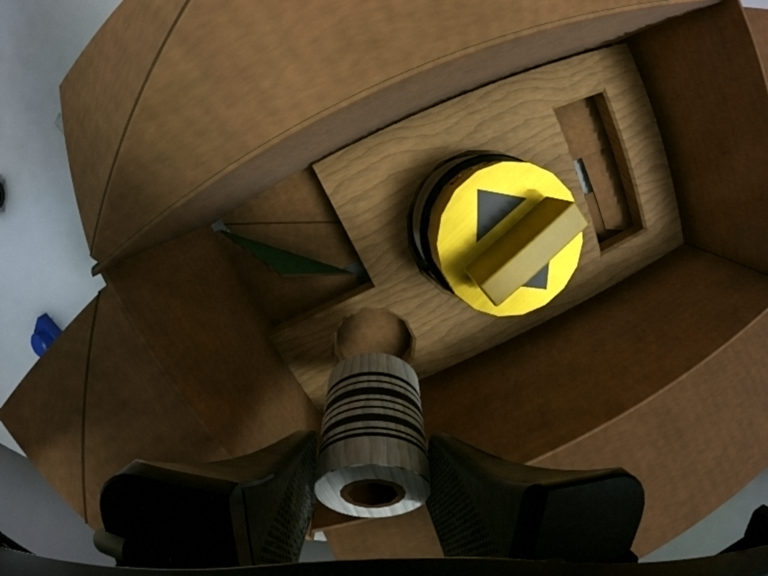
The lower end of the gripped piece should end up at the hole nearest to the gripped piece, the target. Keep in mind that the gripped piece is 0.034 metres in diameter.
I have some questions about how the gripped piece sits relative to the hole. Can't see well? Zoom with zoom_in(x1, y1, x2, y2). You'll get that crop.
zoom_in(280, 240, 560, 520)
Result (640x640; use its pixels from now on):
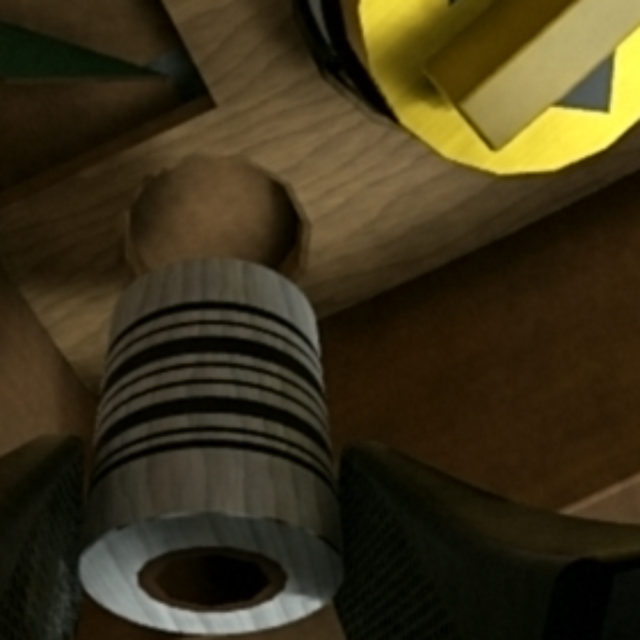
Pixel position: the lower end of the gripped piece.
[212, 334]
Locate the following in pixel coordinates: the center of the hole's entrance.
[213, 244]
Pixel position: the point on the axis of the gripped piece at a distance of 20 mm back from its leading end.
[212, 428]
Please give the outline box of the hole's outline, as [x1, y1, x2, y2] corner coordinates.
[120, 157, 307, 322]
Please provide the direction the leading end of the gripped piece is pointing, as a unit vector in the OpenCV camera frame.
[-0.02, -0.50, 0.87]
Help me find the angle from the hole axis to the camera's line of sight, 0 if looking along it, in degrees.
28
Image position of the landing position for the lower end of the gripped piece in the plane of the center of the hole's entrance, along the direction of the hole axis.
[214, 234]
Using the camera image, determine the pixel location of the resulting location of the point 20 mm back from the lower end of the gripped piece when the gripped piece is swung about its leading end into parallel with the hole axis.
[212, 409]
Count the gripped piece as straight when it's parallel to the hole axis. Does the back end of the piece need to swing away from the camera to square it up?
No
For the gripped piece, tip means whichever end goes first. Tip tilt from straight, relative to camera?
11° toward the camera.
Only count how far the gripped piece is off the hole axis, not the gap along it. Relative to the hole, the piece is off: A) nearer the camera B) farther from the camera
A
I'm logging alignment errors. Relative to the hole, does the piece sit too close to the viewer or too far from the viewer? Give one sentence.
It sits too close to the viewer.
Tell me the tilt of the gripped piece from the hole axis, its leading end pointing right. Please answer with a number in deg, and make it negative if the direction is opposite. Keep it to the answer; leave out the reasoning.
0
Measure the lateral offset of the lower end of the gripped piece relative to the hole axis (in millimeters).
2
